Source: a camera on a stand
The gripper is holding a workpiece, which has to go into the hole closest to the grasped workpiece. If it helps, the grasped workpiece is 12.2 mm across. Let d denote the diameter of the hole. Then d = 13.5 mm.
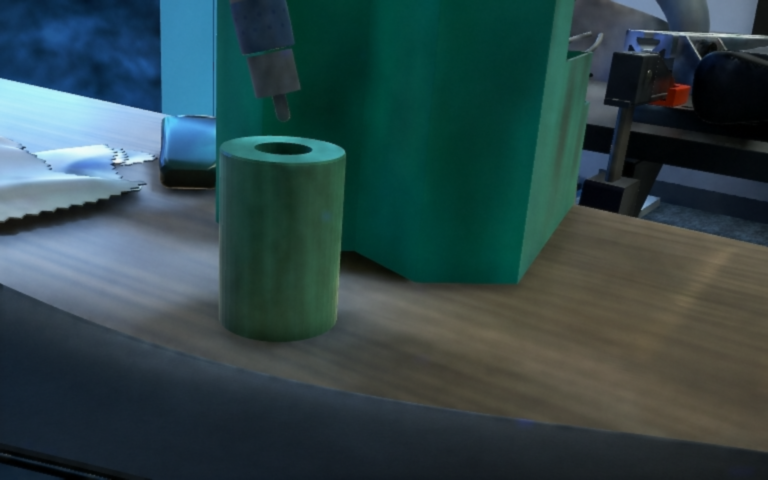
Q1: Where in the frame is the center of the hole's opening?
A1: [283, 148]
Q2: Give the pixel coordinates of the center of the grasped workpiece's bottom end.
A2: [284, 121]
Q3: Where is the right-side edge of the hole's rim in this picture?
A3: [312, 149]
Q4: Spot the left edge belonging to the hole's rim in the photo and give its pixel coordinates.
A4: [254, 147]
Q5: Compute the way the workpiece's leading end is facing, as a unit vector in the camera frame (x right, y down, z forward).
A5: [0.19, 0.95, 0.25]
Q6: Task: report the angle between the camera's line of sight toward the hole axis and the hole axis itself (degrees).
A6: 77.8°
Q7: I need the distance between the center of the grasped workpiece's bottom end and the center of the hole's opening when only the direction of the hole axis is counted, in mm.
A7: 6.5 mm
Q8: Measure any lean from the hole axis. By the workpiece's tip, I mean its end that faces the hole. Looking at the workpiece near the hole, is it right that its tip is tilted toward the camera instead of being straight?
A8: Yes
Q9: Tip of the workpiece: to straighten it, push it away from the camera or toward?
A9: Away
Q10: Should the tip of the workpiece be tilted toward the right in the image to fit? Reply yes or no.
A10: no
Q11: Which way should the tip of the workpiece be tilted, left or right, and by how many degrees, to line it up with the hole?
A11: Left, 14.6 degrees
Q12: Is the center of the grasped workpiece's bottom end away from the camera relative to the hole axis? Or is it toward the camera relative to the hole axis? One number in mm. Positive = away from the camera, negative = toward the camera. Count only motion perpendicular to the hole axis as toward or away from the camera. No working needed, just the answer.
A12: -1.6
